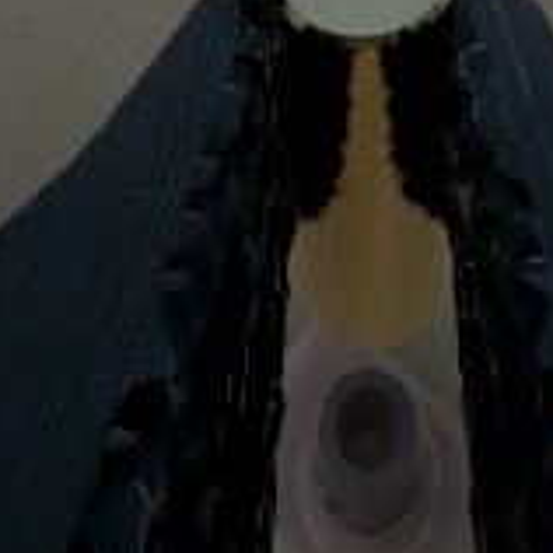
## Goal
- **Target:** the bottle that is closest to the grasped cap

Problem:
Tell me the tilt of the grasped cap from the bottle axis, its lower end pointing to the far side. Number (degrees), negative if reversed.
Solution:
0
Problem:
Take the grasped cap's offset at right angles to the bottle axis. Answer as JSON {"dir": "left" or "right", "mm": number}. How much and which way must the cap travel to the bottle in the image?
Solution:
{"dir": "left", "mm": 1}
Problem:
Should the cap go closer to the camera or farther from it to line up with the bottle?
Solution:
Closer
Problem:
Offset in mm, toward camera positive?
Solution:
-7 mm
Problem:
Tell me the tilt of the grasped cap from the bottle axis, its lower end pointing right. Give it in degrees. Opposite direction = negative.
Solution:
1
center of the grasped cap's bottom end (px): (374, 250)
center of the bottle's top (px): (368, 427)
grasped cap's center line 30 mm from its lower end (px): (365, 43)
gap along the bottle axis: 18 mm
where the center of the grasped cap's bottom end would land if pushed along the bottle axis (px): (375, 347)
